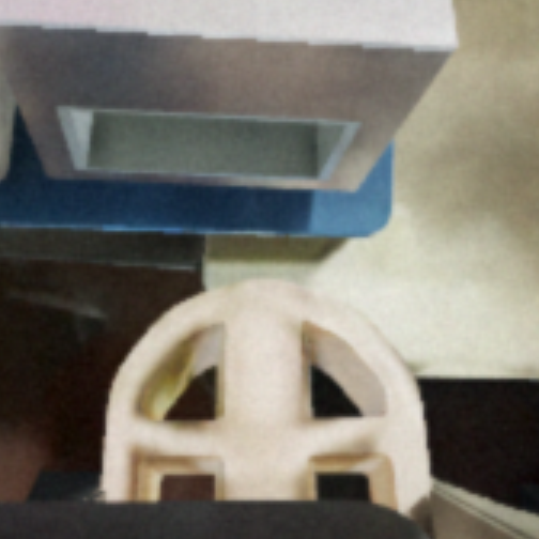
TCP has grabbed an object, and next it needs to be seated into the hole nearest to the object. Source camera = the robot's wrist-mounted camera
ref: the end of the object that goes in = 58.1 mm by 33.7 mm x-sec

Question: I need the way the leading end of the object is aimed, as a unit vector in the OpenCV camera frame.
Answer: [-0.01, -0.85, 0.53]
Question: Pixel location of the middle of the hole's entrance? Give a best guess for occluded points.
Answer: (207, 148)
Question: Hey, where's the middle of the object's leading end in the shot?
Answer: (262, 302)
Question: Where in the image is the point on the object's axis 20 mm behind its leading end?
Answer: (263, 399)
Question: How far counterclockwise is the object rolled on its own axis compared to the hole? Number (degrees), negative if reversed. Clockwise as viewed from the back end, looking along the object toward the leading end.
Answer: 6.2
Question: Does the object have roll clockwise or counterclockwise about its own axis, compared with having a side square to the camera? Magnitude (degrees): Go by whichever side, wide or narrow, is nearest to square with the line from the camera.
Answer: 0.5° clockwise
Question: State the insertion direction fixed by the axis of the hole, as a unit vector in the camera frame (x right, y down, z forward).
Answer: [0.01, -0.90, 0.44]
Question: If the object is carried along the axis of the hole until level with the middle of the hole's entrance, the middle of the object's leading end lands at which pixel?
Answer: (263, 148)
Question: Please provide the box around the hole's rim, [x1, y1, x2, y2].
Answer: [70, 110, 347, 178]
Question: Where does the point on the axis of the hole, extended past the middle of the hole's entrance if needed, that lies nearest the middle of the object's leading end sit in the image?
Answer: (200, 301)
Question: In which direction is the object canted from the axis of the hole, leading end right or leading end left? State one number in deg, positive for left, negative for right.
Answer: 0.9
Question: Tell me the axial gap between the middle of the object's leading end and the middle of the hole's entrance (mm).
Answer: 36.4
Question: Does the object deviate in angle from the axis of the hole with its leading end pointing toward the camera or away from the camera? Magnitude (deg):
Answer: 5.8° away
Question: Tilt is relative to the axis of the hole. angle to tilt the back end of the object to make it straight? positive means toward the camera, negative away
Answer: -5.8°
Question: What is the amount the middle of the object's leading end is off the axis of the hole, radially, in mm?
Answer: 13.5
